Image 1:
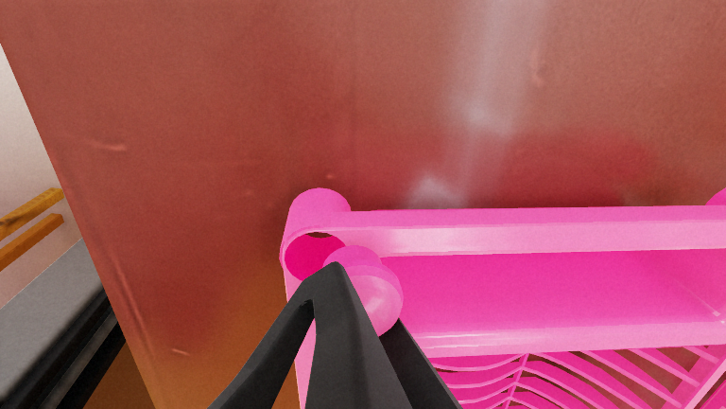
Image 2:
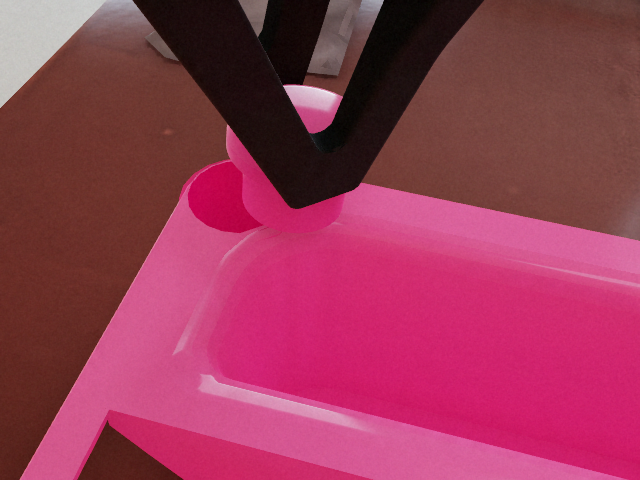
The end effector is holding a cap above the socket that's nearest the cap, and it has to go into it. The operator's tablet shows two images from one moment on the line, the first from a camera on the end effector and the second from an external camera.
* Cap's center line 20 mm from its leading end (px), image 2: (302, 122)
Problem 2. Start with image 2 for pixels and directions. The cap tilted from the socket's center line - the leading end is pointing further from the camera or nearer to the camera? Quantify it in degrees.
Nearer, 2.0°
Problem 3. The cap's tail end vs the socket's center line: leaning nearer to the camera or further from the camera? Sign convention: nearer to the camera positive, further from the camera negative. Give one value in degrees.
-2.0
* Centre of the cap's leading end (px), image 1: (352, 271)
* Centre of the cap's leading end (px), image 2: (293, 197)
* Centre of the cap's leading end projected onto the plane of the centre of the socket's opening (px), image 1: (351, 262)
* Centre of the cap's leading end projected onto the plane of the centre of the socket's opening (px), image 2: (292, 213)
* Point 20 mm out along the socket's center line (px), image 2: (238, 124)
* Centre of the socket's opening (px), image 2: (241, 195)
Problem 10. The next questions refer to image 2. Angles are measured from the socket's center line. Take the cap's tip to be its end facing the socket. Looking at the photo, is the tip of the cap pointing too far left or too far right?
It's pointing too far left.
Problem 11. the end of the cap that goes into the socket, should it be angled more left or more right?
right
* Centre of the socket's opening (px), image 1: (317, 259)
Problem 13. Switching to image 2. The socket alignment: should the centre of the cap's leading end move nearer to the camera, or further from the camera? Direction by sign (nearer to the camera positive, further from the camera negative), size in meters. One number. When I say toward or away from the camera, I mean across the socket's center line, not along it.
-0.0059
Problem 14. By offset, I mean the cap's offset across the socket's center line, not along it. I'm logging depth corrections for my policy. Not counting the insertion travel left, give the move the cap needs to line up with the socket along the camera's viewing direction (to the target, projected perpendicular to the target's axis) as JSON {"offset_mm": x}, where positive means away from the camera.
{"offset_mm": 5.9}
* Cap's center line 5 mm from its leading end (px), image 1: (353, 279)
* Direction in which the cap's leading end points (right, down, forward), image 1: [-0.13, -0.43, 0.89]
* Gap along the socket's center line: 0.0047 m
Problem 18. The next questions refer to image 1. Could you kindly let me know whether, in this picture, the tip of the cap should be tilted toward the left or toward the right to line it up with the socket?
The tip should be tilted toward the right.
